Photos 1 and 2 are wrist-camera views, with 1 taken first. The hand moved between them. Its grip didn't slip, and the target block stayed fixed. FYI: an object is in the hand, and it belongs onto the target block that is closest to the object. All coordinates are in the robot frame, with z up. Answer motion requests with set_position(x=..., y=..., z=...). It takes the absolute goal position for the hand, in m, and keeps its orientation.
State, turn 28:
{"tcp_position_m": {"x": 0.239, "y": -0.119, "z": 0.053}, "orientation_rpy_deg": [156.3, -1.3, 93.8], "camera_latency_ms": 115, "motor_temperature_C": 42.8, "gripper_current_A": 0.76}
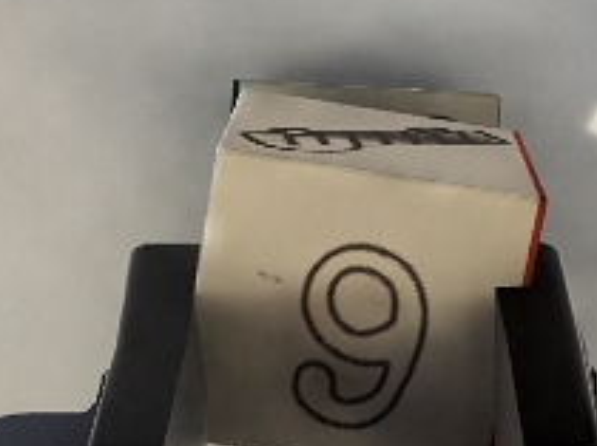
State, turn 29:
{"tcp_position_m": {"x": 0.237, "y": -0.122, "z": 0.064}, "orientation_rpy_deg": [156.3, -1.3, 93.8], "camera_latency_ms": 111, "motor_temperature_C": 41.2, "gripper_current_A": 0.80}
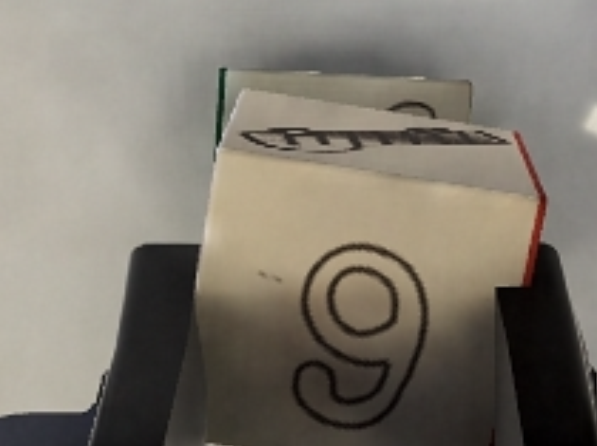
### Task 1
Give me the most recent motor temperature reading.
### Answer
41.2 C
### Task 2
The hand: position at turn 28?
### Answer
{"x": 0.239, "y": -0.119, "z": 0.053}
